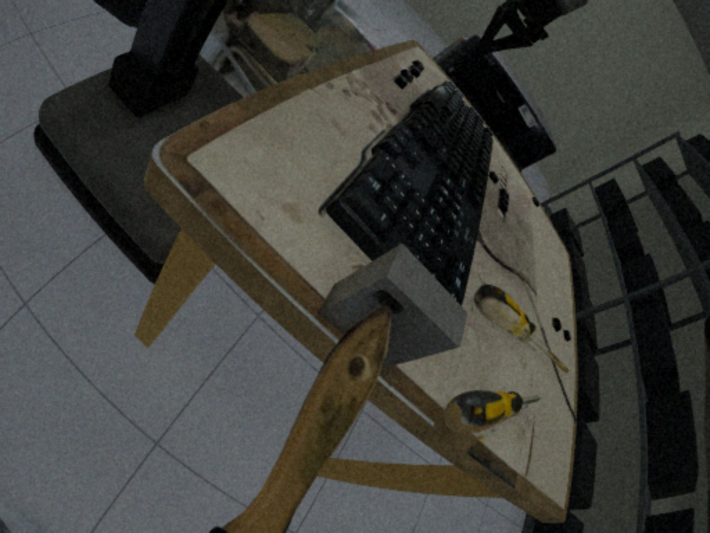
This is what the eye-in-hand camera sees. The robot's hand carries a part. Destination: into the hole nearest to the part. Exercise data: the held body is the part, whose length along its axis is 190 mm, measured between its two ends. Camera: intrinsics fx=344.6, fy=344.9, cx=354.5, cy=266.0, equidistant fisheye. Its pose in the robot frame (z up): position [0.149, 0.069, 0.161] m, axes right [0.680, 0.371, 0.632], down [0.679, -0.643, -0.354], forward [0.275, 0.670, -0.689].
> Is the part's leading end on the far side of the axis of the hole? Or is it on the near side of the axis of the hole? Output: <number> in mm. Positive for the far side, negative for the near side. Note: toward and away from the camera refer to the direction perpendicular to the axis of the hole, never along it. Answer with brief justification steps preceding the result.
Leading end at x=385, y=307, hole at x=388, y=302
Gap along the axis ≈ 11.7 mm
Pushed straight in, it lands at x=393, y=289
Its miss has a component of 14.0 px to the near side
Scale that way ≈ 1.37 px/mm
Offset = 14.0 / 1.37 = 10.2 mm
=> -10.2

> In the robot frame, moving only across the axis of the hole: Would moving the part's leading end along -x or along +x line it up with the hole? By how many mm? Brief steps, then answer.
Move right ≈ 0.0 mm, along [0.85, 0.00, 0.53]
Move to the far side ≈ 10.2 mm, along [0.53, 0.00, -0.85]
x: 0.0 × 0.85 + 10.2 × 0.53 = 5.4 mm
=> 5.4 mm +x

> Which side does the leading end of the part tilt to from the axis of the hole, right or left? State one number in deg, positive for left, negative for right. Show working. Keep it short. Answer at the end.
Leading end at x=385, y=307
50 mm back along its center line: x=334, y=405
If it were straight, that would be at x=341, y=406
The difference has a component of 6.3 px left
At about 2.74 px/mm, that's 6.3 / 2.74 = 2.3 mm
Its back end leans asin(2.3 / 50) = 3° that way, so its leading end points right
=> -3

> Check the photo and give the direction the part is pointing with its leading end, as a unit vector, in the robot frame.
[0.01, 1.00, 0.07]

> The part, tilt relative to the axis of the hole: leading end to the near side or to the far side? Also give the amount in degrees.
3° to the near side

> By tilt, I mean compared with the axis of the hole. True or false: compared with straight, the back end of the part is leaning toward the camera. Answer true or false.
false

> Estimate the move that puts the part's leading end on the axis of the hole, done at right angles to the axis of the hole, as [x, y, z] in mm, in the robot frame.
[5.4, 0.0, -8.7]

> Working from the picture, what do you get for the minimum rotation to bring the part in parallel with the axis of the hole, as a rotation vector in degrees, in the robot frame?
[-4, 0, 1]
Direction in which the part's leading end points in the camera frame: [0.42, -0.66, 0.62]
